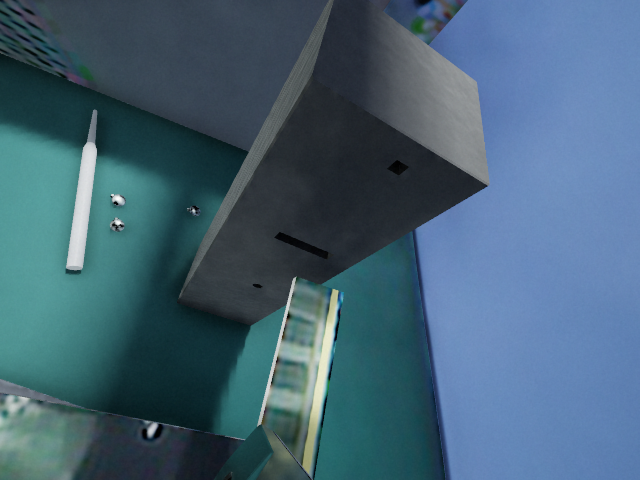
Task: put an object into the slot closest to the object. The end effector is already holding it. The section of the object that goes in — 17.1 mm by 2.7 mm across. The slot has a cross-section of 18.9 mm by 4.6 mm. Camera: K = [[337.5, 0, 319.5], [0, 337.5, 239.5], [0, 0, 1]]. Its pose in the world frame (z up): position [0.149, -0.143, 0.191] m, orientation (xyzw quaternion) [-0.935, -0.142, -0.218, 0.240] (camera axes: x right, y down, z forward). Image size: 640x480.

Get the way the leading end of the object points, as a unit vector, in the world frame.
[-0.01, 1.00, 0.05]
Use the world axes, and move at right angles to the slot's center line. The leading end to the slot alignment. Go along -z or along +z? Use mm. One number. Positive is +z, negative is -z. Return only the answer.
5.1
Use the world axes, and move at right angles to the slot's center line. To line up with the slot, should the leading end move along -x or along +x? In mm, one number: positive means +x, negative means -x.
-9.5
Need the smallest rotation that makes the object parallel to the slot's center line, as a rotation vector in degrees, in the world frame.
[-3, 0, 0]
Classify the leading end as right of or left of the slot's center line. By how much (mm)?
6.8 mm right
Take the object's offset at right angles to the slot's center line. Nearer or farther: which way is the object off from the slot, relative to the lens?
Farther
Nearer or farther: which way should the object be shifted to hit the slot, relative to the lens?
Nearer
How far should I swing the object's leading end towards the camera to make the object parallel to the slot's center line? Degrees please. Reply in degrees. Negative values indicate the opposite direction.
-3
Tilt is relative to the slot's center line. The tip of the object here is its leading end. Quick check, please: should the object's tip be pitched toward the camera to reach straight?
No
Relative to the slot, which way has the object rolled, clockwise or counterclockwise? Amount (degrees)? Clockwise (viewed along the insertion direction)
2° counterclockwise
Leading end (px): (319, 285)
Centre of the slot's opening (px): (304, 246)
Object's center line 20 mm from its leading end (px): (306, 349)
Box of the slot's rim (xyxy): [273, 231, 334, 259]
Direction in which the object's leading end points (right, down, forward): [0.18, -0.87, 0.47]
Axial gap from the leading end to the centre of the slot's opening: 8.3 mm
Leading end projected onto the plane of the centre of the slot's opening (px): (323, 262)
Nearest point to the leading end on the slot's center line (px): (299, 270)
